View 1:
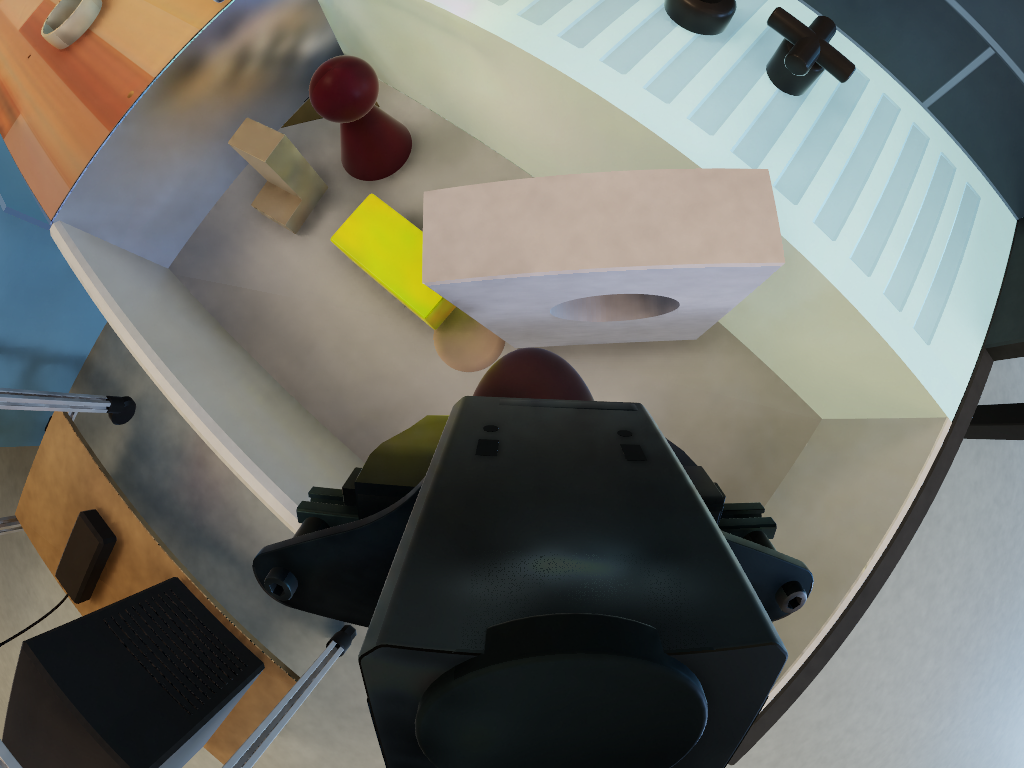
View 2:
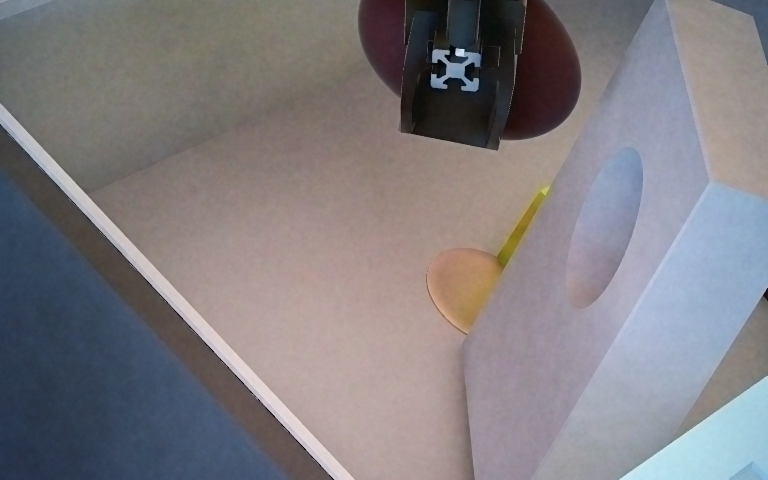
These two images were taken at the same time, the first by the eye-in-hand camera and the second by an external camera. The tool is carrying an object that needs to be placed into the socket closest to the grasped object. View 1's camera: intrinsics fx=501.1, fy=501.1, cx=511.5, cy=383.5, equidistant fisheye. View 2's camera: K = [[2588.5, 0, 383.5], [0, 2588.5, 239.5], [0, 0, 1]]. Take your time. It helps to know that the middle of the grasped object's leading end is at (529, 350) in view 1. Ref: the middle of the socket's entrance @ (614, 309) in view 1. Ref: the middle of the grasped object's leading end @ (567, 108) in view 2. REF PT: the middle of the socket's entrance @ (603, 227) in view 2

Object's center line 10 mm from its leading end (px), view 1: (531, 384)
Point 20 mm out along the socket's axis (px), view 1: (618, 374)
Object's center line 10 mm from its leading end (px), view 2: (535, 87)
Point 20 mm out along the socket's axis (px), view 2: (526, 201)
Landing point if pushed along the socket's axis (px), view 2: (617, 125)
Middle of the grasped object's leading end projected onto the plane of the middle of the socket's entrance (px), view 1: (528, 304)

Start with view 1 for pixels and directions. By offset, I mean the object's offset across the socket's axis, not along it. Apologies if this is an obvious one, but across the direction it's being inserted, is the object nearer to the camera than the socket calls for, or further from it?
nearer

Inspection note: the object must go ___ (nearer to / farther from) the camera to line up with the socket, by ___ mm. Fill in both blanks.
Farther from, 11.9 mm

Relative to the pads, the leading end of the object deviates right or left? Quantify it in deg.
4 degrees left

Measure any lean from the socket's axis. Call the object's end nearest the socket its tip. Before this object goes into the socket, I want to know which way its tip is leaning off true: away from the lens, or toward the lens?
Away from the lens

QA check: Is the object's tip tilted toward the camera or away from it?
The tip is tilted 15° away from the camera.

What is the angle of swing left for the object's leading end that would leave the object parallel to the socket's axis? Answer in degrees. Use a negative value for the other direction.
-1

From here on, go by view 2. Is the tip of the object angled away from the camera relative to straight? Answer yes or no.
yes

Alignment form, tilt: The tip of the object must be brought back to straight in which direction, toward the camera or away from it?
The tip must be brought back 9° toward the camera.
